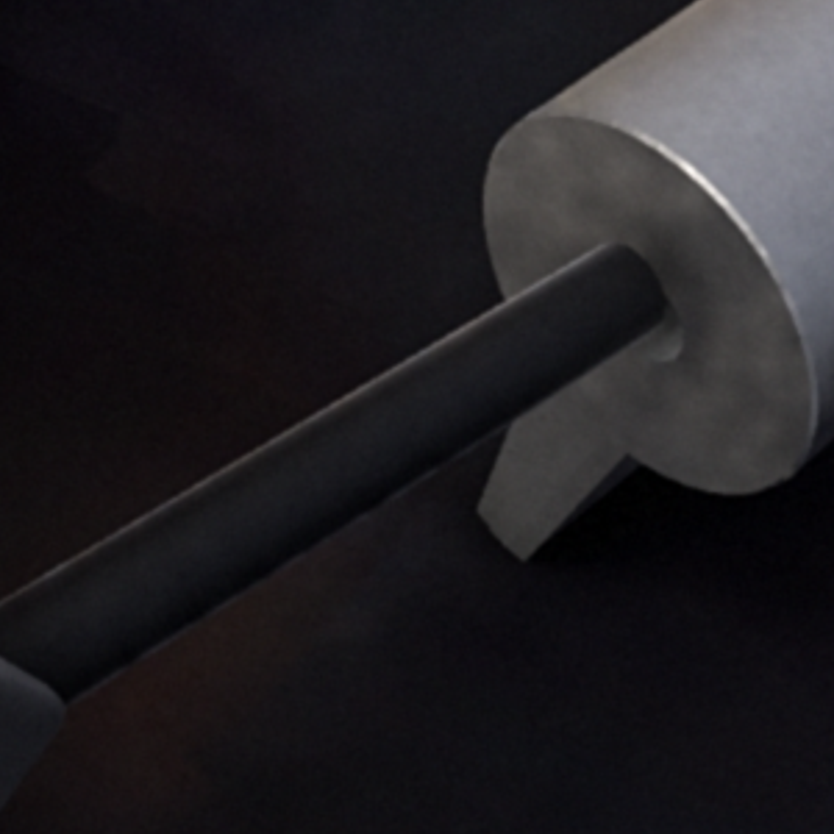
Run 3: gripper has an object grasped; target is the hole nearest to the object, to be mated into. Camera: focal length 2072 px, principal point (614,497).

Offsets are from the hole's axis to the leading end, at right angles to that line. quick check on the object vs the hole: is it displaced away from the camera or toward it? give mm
toward the camera, 10.0 mm

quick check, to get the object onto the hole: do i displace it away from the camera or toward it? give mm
away from the camera, 10.0 mm

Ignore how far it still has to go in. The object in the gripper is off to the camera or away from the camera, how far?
To the camera, 10.0 mm.

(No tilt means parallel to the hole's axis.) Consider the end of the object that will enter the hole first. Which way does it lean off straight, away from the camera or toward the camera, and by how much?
Away from the camera, 4°

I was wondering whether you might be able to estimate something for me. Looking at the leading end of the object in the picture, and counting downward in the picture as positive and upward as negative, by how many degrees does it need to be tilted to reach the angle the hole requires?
-5°

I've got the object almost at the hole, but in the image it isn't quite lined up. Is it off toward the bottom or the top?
top

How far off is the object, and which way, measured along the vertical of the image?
3.2 mm toward the top
